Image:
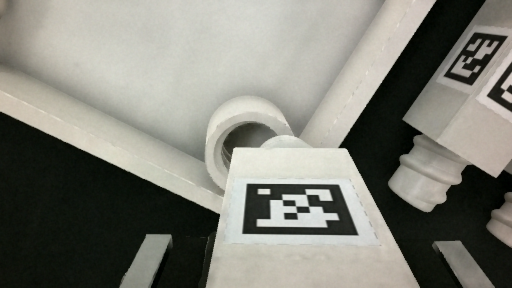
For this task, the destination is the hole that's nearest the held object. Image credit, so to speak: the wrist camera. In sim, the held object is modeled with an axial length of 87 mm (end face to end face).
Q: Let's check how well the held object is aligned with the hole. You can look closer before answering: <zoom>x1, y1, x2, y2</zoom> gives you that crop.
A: <zoom>160, 38, 410, 288</zoom>
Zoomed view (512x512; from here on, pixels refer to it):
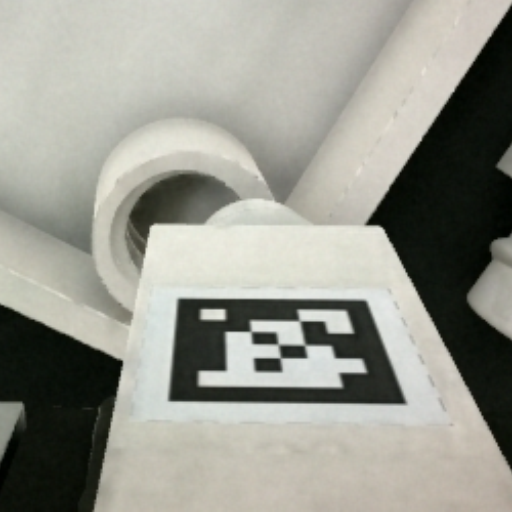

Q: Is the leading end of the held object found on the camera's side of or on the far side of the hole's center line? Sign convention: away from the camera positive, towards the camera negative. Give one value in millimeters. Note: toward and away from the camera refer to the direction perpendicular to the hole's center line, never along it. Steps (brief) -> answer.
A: Leading end at x=254, y=254, hole at x=183, y=237
Gap along the axis ≈ 5.1 mm
Pushed straight in, it lands at x=250, y=243
Its miss has a component of 23.8 px away from the camera
Scale that way ≈ 5.53 px/mm
Offset = 23.8 / 5.53 = 4.3 mm
Final answer: +4.3

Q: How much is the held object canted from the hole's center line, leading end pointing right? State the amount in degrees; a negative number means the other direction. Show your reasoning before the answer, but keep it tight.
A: Leading end at x=254, y=254
50 mm back along its center line: x=275, y=434
If it were straight, that would be at x=321, y=427
The difference has a component of 45.6 px left
At about 9.3 px/mm, that's 45.6 / 9.3 = 4.9 mm
Its back end leans asin(4.9 / 50) = 6° that way, so its leading end points right
Final answer: +6

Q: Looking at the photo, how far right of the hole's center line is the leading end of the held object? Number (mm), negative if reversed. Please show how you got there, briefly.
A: Leading end at x=254, y=254, hole at x=183, y=237
Gap along the axis ≈ 5.1 mm
Pushed straight in, it lands at x=250, y=243
Its miss has a component of 62.8 px right
Scale that way ≈ 5.94 px/mm
Offset = 62.8 / 5.94 = 10.6 mm
Final answer: +10.6

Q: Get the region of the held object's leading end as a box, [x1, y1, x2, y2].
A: [193, 196, 315, 309]

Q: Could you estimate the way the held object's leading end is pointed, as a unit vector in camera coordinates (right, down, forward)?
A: [0.02, -0.34, 0.94]

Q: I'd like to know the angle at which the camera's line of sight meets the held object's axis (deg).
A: 23
